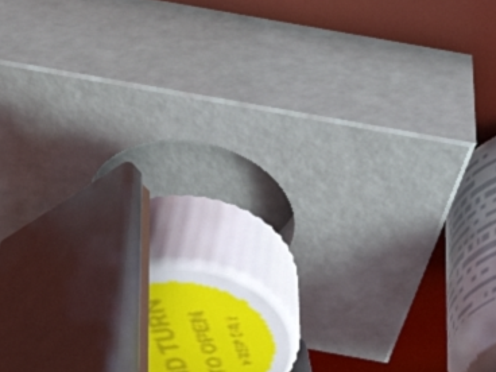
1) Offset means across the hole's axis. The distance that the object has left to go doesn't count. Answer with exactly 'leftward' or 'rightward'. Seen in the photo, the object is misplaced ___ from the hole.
rightward
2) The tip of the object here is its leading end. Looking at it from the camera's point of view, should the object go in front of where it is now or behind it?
behind
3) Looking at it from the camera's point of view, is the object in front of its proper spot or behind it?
front
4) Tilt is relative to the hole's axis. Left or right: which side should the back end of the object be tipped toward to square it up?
Left
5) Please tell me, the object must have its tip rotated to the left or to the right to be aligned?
To the right.
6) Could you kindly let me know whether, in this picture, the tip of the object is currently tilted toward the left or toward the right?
The tip is tilted toward the left.
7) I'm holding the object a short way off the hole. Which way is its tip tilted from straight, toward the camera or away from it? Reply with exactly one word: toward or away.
away
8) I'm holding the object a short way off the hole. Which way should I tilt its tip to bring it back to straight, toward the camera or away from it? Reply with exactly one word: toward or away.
toward
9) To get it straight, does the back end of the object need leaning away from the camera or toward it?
Away from the camera
